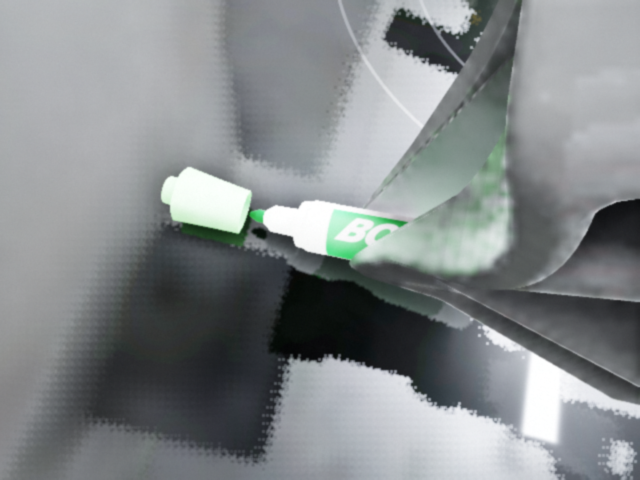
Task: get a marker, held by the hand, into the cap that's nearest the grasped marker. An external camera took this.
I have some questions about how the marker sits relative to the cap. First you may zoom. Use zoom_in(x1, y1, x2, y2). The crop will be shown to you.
zoom_in(210, 150, 330, 270)
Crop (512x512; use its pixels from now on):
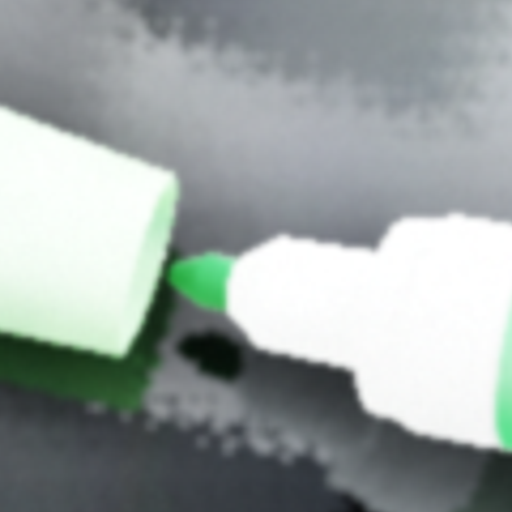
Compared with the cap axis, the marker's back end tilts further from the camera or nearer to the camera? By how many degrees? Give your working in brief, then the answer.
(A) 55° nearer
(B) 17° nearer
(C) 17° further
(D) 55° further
If it were straight, the marker would be seen about 83° from end-on
It's seen about 66° from end-on
Its back end leans 83 - 66 = 17° nearer to the camera, so its leading end points further from the camera
Answer: B
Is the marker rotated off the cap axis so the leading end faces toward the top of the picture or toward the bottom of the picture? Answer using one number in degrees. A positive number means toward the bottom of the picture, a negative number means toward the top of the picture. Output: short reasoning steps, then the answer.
Leading end at (172, 273)
20 mm back along its center line: (401, 317)
If it were straight, that would be at (405, 342)
The difference has a component of 22.6 px toward the top of the picture
At about 12.3 px/mm, that's 22.6 / 12.3 = 1.8 mm
Its back end leans asin(1.8 / 20) = 5° that way, so its leading end points toward the bottom of the picture
Answer: +5
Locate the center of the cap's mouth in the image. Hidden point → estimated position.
(147, 265)
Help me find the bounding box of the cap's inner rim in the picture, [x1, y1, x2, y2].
[120, 183, 174, 347]
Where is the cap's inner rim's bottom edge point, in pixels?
(123, 348)
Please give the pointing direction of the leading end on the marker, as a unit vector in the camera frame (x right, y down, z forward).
[-0.95, -0.19, 0.24]
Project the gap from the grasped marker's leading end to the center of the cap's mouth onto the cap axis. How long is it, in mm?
2.1 mm
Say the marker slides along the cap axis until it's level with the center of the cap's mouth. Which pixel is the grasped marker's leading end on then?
(147, 266)
